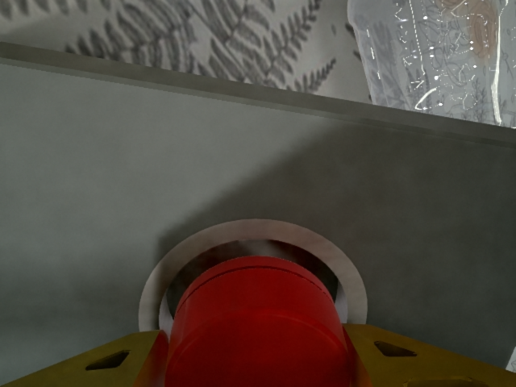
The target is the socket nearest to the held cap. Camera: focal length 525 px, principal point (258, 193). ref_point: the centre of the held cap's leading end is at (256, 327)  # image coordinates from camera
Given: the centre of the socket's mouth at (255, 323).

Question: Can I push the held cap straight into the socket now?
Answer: Yes. It's lined up and straight, so guide it straight in.
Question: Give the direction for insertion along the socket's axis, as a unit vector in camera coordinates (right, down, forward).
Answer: [-0.04, -0.37, 0.93]
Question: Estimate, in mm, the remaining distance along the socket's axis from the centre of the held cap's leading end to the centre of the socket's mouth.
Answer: 1.2 mm
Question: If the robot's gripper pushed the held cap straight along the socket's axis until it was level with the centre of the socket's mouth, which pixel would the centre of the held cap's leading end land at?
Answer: (255, 323)
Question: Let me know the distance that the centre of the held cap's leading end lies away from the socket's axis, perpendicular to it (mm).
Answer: 0.2 mm
